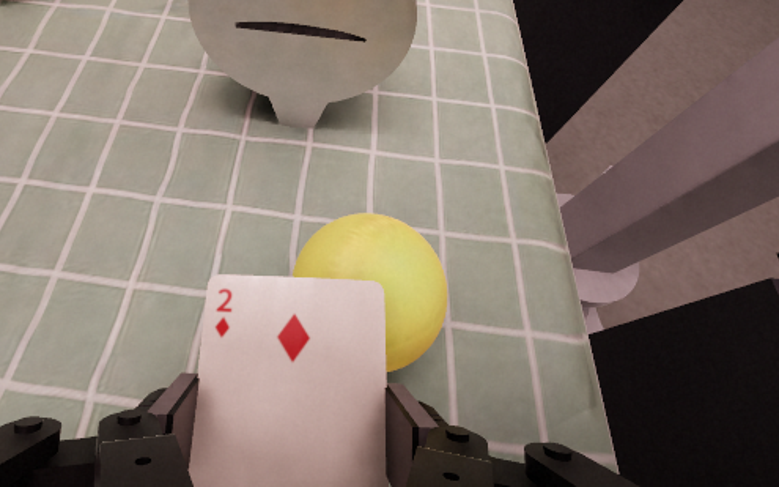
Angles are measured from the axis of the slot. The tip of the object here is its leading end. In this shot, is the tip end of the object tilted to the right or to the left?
It's tilted to the left.

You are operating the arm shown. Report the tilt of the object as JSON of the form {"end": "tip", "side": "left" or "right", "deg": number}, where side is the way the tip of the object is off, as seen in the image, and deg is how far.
{"end": "tip", "side": "left", "deg": 5}

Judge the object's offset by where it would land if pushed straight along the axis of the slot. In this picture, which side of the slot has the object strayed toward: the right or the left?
It has strayed toward the right.

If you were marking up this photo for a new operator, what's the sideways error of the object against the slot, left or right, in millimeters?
Right, 11.0 mm

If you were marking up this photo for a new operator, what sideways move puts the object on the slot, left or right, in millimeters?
Left, 11.0 mm

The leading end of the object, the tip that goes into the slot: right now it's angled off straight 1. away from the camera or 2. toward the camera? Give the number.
2

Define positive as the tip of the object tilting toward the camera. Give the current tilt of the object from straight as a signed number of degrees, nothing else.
12

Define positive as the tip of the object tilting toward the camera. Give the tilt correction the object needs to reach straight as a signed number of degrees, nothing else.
-12
